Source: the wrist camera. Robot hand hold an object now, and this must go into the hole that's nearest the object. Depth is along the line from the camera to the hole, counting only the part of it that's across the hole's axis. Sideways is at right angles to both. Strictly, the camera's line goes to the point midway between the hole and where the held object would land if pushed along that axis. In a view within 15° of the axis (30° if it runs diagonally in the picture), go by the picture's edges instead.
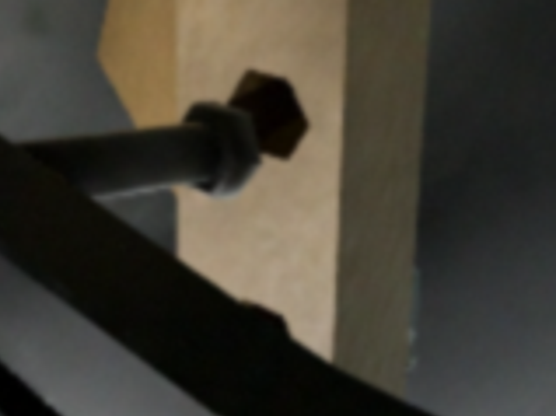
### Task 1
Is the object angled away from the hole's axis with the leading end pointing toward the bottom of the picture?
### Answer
Yes

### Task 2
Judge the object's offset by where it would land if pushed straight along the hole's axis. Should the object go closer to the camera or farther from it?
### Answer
Farther

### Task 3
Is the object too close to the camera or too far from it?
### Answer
Too close

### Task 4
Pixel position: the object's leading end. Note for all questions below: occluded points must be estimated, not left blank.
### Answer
[230, 147]

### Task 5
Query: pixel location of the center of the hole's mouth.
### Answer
[267, 114]

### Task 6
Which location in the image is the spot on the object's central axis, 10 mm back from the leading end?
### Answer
[153, 157]

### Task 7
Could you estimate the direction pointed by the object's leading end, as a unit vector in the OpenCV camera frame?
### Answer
[0.74, 0.02, 0.68]

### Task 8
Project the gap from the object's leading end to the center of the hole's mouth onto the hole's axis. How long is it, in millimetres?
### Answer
12 mm

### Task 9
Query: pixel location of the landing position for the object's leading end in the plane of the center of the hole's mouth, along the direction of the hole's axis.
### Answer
[296, 110]
